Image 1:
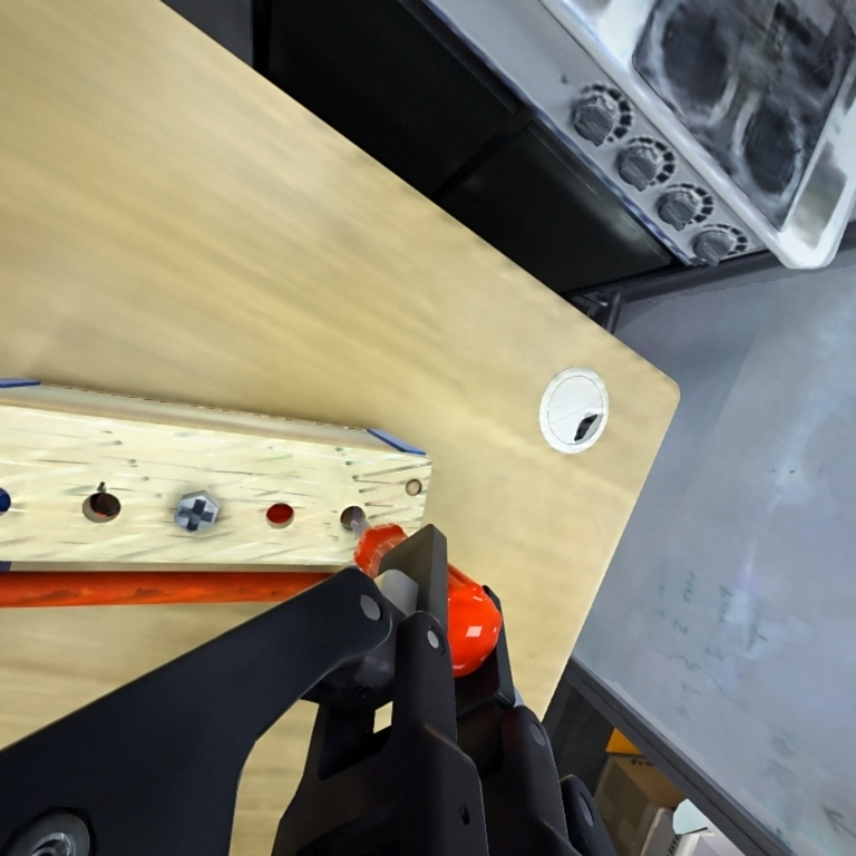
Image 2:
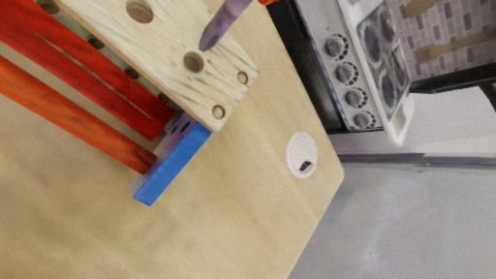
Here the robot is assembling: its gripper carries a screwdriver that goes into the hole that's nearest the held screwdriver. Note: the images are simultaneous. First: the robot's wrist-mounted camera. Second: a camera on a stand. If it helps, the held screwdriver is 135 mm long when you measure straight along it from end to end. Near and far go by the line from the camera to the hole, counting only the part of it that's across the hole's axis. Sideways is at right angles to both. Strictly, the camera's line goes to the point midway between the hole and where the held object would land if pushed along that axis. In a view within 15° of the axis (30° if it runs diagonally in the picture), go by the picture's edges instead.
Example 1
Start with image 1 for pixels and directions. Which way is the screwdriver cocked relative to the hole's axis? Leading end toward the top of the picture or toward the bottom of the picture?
down
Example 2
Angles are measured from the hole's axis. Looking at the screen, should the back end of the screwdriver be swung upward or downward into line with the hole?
downward
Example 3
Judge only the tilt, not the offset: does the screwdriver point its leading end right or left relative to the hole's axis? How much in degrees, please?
0 degrees
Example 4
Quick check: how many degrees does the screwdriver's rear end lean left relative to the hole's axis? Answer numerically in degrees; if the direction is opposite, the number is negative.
0
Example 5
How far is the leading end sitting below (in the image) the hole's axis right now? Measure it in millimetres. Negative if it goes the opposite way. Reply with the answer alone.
-2.5
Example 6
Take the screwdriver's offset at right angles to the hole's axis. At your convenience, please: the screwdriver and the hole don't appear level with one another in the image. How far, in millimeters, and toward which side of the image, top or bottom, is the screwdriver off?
Toward the top, 2.5 mm
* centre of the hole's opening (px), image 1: (352, 518)
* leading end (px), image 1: (355, 522)
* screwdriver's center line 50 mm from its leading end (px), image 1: (379, 547)
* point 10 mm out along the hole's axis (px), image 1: (356, 524)
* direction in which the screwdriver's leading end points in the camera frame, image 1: [-0.37, -0.01, 0.93]
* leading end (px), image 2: (201, 48)
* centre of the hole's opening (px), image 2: (194, 61)
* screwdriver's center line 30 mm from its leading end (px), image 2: (225, 17)
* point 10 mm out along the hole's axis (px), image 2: (199, 55)
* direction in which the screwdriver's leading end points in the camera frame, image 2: [-0.60, 0.16, 0.78]
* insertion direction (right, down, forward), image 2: [-0.57, 0.04, 0.82]
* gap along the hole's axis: 14.4 mm
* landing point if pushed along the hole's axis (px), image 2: (194, 57)
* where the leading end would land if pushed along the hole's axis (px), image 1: (350, 514)
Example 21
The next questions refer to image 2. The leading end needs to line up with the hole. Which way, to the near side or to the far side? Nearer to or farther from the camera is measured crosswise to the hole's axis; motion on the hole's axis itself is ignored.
near side
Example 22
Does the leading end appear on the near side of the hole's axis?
no
